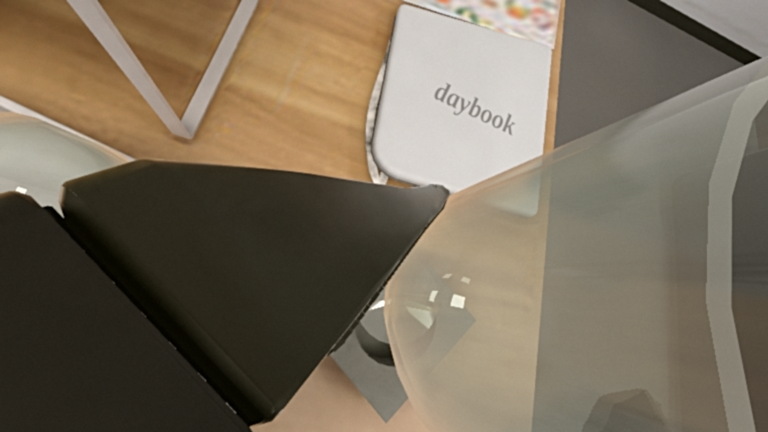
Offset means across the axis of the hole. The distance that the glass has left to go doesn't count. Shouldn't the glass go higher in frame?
No
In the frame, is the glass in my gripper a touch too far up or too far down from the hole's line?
up
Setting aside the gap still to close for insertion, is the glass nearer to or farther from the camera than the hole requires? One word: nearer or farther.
nearer
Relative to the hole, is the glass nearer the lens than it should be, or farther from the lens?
Nearer
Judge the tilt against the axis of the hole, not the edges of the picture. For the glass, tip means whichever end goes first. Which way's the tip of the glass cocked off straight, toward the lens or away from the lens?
Away
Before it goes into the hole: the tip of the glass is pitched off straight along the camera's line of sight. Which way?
Away from the lens
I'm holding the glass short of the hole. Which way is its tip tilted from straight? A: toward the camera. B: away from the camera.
B
